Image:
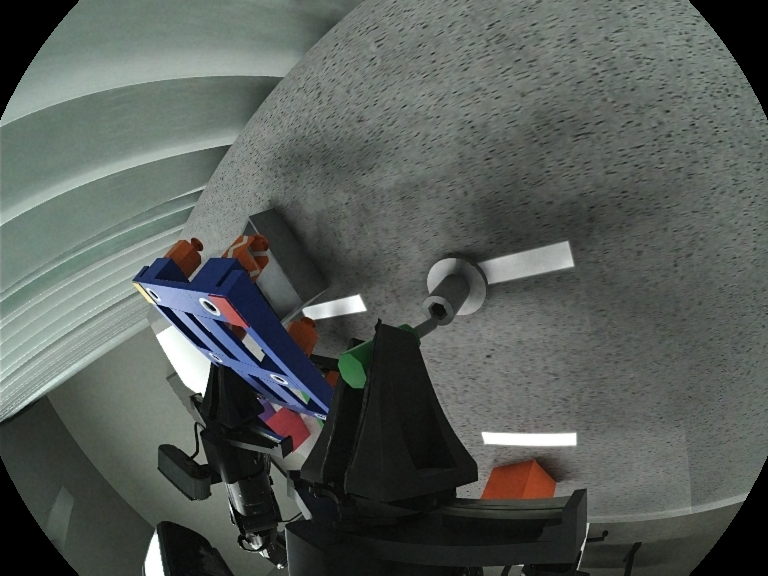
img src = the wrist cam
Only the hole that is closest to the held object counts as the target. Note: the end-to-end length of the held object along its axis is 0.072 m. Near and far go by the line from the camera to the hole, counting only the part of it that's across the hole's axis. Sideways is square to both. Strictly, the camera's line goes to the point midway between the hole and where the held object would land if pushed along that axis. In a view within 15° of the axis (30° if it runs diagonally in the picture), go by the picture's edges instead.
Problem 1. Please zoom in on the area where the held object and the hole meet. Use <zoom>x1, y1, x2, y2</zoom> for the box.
<zoom>390, 290, 490, 390</zoom>
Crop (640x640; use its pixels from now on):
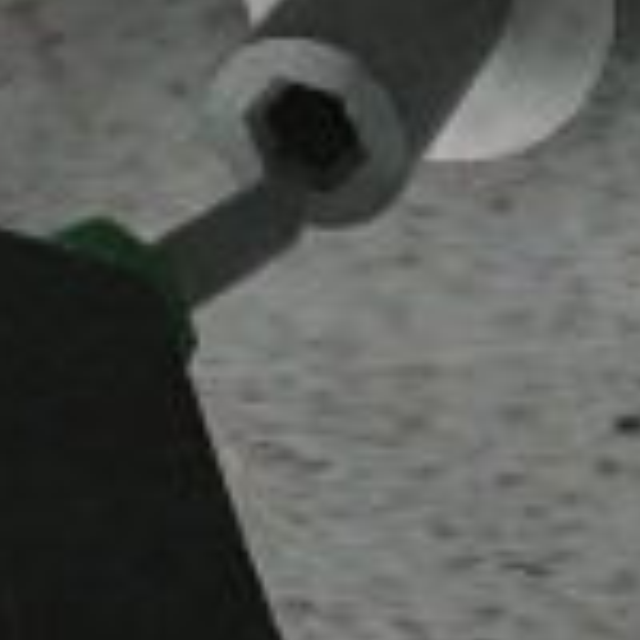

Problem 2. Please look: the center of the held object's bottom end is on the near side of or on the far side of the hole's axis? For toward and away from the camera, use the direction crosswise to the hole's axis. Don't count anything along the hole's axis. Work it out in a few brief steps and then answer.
Leading end at (303, 196), hole at (305, 135)
Gap along the axis ≈ 9.6 mm
Pushed straight in, it lands at (342, 145)
Its miss has a component of 14.3 px to the near side
Scale that way ≈ 8.04 px/mm
Offset = 14.3 / 8.04 = 1.8 mm
Final answer: near side

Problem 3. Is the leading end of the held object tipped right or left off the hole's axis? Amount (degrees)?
right, 12 deg

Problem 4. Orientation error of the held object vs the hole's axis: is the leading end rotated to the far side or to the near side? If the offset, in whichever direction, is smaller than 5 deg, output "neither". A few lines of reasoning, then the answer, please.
Leading end at (303, 196)
20 mm back along its center line: (189, 267)
If it were straight, that would be at (211, 317)
The difference has a component of 20.3 px to the near side
At about 8.42 px/mm, that's 20.3 / 8.42 = 2.4 mm
Its back end leans asin(2.4 / 20) = 7° that way, so its leading end points to the far side
Final answer: far side

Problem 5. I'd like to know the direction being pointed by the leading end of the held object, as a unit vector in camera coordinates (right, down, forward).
[0.63, -0.21, 0.75]

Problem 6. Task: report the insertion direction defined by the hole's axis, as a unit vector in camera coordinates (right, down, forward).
[0.53, -0.43, 0.73]
